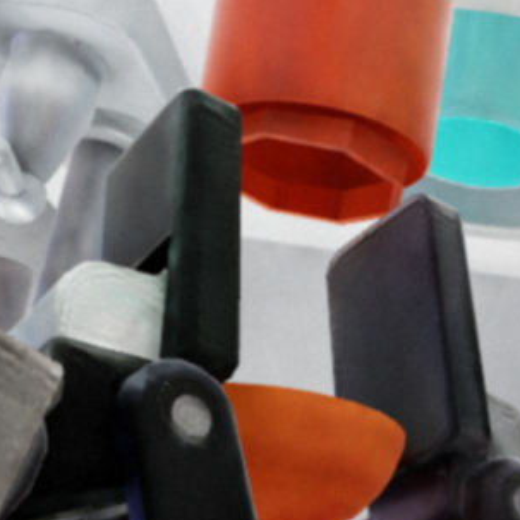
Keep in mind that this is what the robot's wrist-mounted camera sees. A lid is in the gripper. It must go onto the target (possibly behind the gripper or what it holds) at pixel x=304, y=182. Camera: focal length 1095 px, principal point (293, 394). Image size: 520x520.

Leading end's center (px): (263, 423)
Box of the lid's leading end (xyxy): [120, 374, 404, 461]
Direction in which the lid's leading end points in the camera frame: [0.11, -0.95, 0.31]
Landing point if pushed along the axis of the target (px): (323, 148)
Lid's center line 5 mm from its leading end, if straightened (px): (254, 462)

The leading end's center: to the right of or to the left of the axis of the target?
Right

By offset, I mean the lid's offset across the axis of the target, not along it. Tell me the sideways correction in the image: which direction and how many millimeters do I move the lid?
Left, 1.4 mm

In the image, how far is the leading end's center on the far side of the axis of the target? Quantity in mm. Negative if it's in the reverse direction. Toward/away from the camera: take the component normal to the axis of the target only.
-12.6

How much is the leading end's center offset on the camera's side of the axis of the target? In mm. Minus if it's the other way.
12.6

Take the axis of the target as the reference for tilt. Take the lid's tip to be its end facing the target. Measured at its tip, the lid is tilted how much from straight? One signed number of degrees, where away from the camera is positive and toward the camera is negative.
+6°

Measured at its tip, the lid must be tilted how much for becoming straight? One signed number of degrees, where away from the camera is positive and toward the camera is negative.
-6°

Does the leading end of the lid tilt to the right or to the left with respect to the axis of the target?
Left

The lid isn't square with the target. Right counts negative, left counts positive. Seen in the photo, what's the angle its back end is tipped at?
-5°
